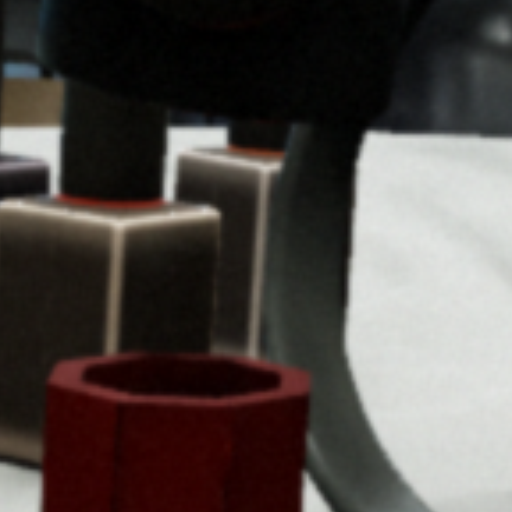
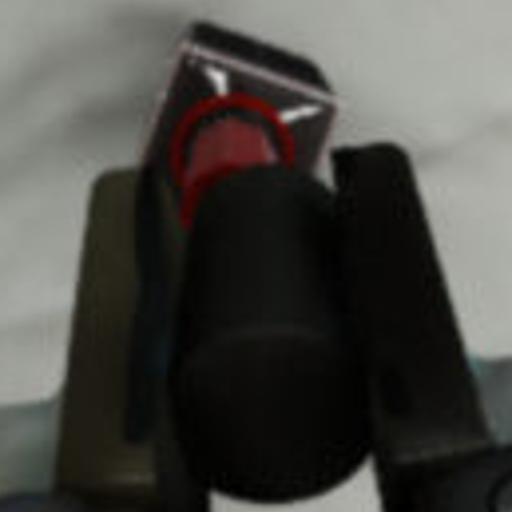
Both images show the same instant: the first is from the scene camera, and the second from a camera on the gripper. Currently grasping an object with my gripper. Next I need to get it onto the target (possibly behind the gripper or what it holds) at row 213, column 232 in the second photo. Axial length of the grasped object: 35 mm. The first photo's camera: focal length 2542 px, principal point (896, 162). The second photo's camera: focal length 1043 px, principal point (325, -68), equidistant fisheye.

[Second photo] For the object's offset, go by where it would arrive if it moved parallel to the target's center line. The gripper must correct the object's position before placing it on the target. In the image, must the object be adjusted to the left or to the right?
To the left
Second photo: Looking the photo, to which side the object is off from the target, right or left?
Right
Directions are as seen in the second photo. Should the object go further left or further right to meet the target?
left
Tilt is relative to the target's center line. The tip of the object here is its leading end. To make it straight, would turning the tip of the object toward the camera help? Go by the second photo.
No
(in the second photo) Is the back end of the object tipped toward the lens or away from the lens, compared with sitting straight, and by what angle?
Away from the lens, 7°
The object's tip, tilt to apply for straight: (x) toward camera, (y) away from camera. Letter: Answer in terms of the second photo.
y
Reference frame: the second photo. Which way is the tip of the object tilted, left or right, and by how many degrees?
Right, 3 degrees
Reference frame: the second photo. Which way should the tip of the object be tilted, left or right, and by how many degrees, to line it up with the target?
Left, 3 degrees
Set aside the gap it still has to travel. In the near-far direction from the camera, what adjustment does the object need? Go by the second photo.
Move it farther from the camera.
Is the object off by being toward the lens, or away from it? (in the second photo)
Toward the lens, 1 mm.
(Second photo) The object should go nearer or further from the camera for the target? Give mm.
Further, 1 mm.
